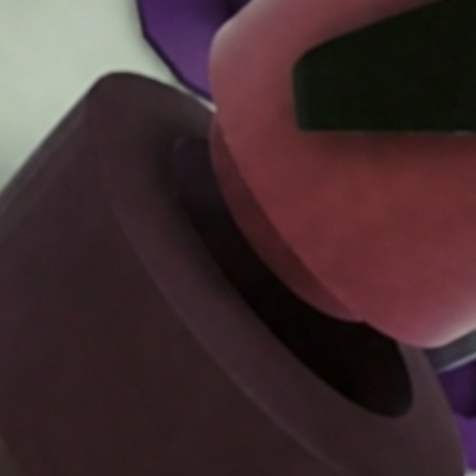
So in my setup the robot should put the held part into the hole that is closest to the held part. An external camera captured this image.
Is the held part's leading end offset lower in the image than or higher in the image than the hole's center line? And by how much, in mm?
9.8 mm higher
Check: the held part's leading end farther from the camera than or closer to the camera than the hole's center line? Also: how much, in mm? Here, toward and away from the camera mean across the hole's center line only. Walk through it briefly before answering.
Leading end at [306, 204], hole at [301, 269]
Gap along the axis ≈ 11.3 mm
Pushed straight in, it lands at [266, 238]
Its miss has a component of 7.2 px closer to the camera
Scale that way ≈ 1.31 px/mm
Offset = 7.2 / 1.31 = 5.5 mm
=> 5.5 mm closer
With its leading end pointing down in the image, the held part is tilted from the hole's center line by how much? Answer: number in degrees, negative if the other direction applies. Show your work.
Leading end at [306, 204]
20 mm back along its center line: [382, 151]
If it were straight, that would be at [381, 141]
The difference has a component of 9.3 px down in the image
At about 5.07 px/mm, that's 9.3 / 5.07 = 1.8 mm
Its rear end leans asin(1.8 / 20) = 5° that way, so its leading end points up in the image
=> -5
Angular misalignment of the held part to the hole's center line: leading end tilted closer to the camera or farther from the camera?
farther
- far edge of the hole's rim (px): [328, 240]
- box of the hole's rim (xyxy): [171, 136, 412, 417]
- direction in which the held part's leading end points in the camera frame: [-0.77, 0.45, 0.46]
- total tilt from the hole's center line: 15°
